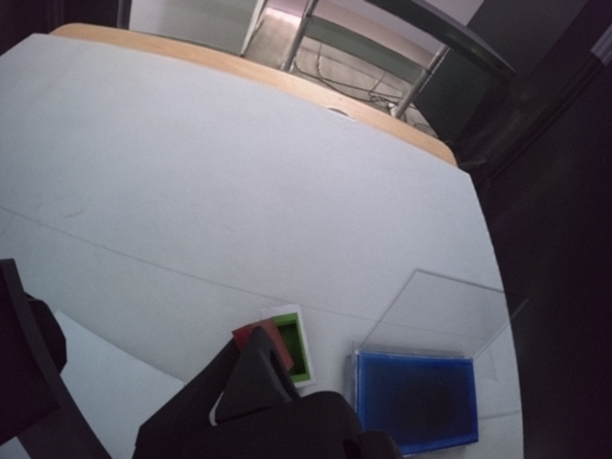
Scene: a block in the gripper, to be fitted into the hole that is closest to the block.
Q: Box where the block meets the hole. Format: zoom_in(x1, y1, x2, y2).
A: zoom_in(220, 290, 340, 410)
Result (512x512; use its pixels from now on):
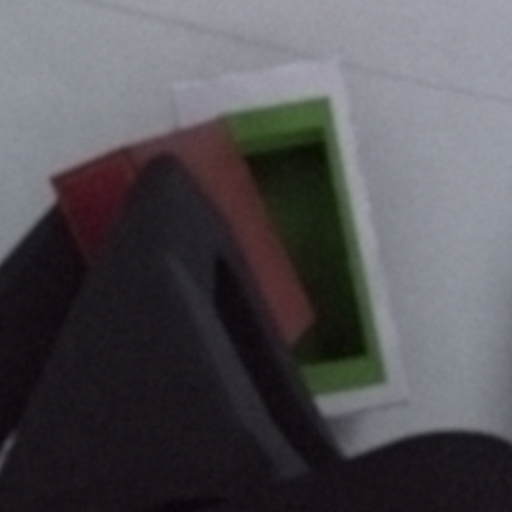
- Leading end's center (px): [239, 228]
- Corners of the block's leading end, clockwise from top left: [163, 140], [226, 114], [317, 315], [253, 340]
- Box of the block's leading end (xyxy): [163, 114, 317, 340]
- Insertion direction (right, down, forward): [-0.02, 0.43, 0.90]
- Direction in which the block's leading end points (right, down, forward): [0.17, 0.19, 0.97]
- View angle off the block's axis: 18°
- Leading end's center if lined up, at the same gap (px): [299, 247]
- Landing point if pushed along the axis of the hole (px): [241, 231]

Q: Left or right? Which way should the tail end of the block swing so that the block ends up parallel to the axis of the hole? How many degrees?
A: Unclear from this view: somewhere between 17° left and 24° right. I'd look again from closer, or from another side.

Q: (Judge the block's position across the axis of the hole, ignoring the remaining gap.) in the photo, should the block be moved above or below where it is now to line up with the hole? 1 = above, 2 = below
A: 2

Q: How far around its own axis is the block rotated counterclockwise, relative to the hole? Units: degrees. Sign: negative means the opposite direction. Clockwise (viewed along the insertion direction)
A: 12

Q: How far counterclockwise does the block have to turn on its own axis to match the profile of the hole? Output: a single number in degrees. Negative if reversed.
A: -12

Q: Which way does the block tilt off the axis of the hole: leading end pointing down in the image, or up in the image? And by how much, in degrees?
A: Can't tell exactly from this view: somewhere between 40° up and 1° down. A closer look or another angle would help.
